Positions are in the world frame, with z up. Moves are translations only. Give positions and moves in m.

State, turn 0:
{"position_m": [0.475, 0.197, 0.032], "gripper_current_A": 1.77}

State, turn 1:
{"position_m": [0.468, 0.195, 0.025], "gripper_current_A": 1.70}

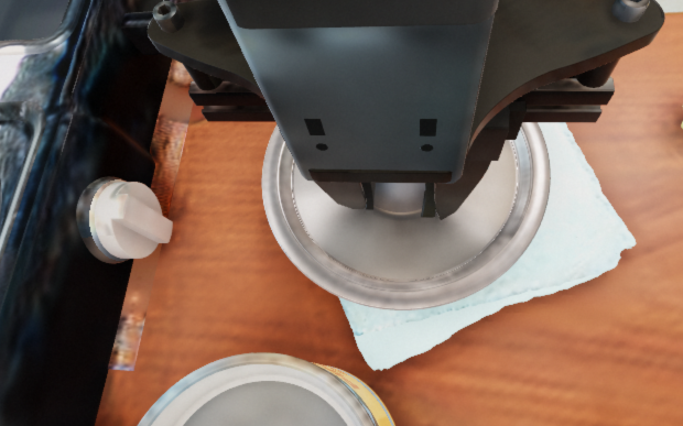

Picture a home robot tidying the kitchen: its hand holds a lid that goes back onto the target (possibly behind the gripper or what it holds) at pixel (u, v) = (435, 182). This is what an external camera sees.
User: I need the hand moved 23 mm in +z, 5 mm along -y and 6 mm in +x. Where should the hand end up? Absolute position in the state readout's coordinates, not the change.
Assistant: [0.474, 0.190, 0.048]

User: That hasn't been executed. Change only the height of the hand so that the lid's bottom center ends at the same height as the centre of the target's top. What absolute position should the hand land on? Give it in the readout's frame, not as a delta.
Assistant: [0.468, 0.195, 0.012]

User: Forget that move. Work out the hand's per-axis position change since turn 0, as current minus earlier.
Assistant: [-0.007, -0.002, -0.007]
